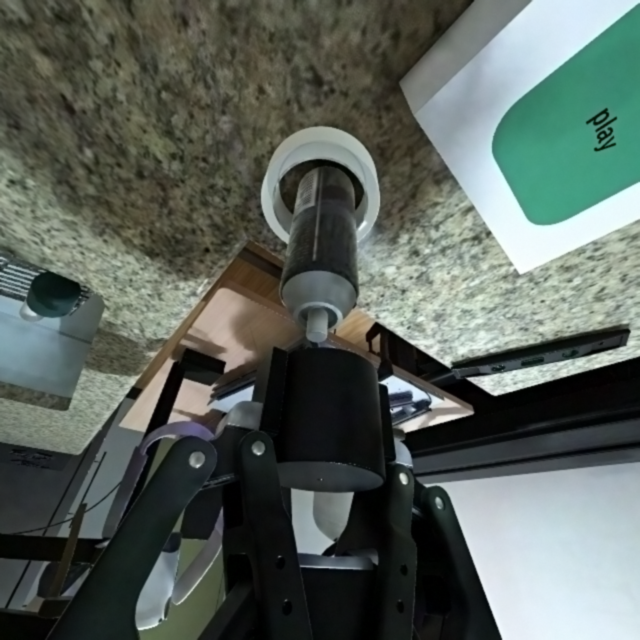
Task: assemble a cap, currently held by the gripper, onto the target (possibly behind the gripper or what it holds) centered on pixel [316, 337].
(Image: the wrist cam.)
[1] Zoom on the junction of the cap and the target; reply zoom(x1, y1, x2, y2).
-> zoom(240, 300, 440, 500)
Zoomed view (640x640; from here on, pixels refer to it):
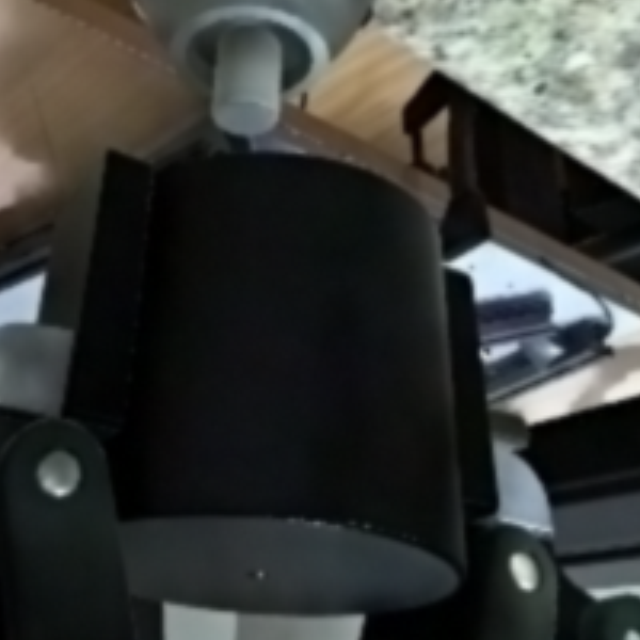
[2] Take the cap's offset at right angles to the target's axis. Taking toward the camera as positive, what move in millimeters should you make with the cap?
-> -3 mm
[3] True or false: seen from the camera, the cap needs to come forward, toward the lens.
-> False
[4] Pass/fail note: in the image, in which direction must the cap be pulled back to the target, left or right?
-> Left
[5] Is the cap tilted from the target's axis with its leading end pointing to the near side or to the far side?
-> far side
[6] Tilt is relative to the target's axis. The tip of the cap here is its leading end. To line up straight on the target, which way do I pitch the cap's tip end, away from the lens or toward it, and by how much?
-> Toward the lens, 3°
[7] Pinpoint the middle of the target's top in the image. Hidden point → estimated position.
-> [244, 120]
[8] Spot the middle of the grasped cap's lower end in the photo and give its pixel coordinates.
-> [274, 245]
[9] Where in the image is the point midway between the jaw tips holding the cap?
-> [270, 229]
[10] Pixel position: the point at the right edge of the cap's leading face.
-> [437, 256]
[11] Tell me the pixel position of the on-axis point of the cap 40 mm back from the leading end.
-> [260, 518]
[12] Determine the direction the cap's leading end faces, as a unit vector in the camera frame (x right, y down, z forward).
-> [0.06, -0.75, 0.66]
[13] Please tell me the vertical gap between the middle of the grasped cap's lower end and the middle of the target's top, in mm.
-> 26 mm
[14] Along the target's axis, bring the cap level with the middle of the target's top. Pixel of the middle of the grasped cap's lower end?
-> [280, 111]
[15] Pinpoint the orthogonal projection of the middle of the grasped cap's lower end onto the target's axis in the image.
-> [235, 252]
